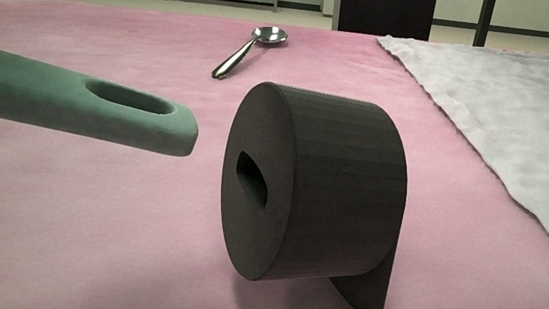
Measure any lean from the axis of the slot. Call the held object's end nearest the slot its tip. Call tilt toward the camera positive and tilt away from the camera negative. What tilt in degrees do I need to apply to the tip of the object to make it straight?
+4.2°
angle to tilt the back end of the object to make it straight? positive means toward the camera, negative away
-4.2°
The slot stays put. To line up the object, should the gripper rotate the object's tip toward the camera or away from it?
Rotate the tip 4.2° toward the camera.
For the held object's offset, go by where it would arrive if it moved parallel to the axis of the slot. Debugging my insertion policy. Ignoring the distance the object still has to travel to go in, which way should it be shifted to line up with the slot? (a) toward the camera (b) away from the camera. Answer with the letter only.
a
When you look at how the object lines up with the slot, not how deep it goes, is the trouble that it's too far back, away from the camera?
Yes
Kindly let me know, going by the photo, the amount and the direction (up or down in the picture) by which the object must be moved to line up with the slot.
Down, 10.2 mm
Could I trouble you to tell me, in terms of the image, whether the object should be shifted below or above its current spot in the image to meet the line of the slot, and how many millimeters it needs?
Below, 10.2 mm
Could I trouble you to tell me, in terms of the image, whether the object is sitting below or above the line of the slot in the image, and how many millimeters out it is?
Above, 10.2 mm
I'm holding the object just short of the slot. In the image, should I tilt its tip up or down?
Up
